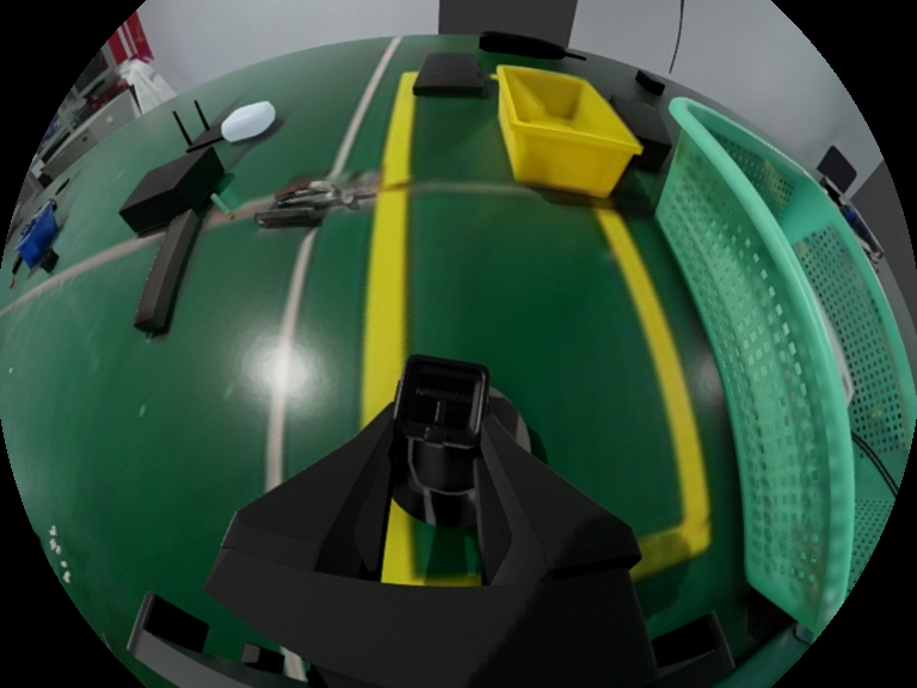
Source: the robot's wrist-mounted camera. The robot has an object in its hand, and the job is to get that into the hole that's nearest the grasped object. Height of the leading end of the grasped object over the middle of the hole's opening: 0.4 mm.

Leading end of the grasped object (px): (443, 412)

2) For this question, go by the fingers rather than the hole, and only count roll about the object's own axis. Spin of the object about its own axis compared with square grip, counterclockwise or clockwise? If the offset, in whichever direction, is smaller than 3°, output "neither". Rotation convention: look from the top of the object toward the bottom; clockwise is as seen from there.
Clockwise
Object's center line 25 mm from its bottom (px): (441, 396)
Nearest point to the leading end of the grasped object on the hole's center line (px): (454, 451)
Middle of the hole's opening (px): (454, 451)

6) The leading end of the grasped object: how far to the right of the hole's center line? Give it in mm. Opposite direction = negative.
-5

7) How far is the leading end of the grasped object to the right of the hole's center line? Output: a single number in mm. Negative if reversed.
-5
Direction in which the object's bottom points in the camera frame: [-0.03, 0.40, 0.92]

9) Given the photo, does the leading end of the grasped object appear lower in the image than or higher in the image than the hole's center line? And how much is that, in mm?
Higher, 16 mm

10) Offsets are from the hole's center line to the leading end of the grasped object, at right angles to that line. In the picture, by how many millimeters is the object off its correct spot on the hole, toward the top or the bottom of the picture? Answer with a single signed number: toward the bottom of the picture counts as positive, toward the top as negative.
-16 mm
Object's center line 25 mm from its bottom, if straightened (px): (443, 396)
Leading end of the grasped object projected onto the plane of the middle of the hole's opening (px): (443, 412)
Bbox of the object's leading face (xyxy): [402, 375, 481, 449]
